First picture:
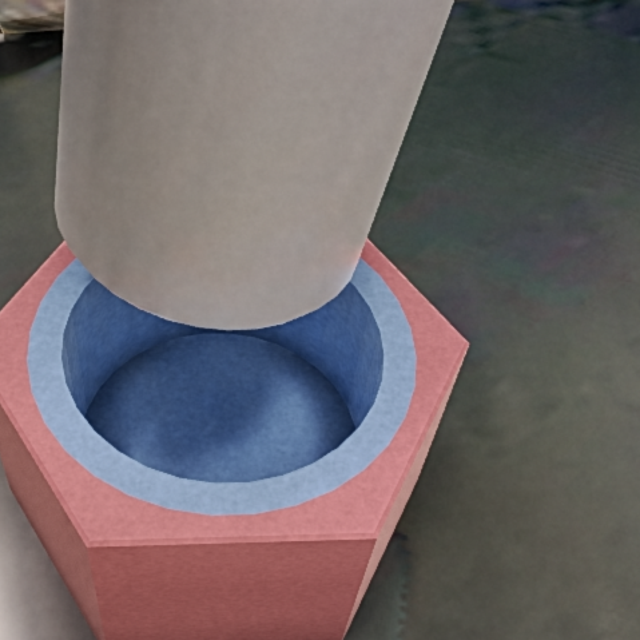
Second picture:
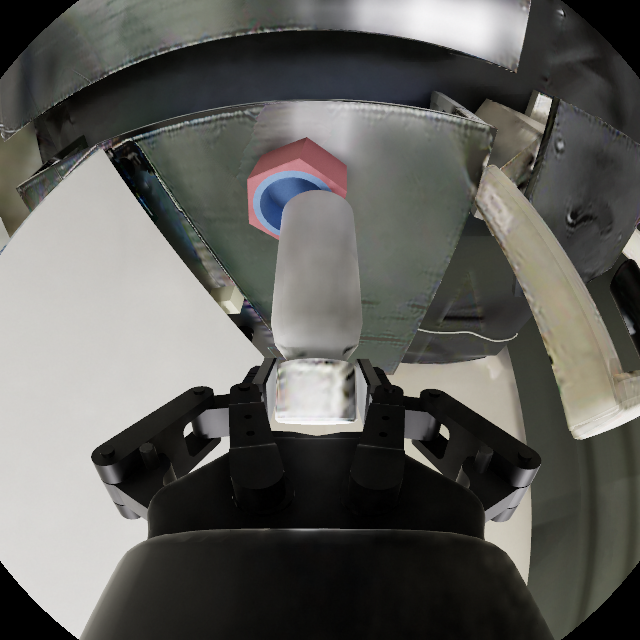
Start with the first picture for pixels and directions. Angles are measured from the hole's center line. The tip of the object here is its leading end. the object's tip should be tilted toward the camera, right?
no

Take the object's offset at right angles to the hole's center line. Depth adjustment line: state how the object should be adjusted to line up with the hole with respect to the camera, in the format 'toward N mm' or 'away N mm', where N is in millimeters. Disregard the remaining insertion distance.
toward 19.1 mm

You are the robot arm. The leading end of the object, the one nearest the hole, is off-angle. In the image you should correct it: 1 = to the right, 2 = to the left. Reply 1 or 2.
1

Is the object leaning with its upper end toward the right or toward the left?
Its upper end is leaning toward the right.

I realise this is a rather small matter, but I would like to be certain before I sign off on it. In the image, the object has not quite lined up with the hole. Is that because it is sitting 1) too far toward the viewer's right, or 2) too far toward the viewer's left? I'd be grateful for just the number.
2

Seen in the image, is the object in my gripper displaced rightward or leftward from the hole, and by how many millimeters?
Leftward, 3.5 mm
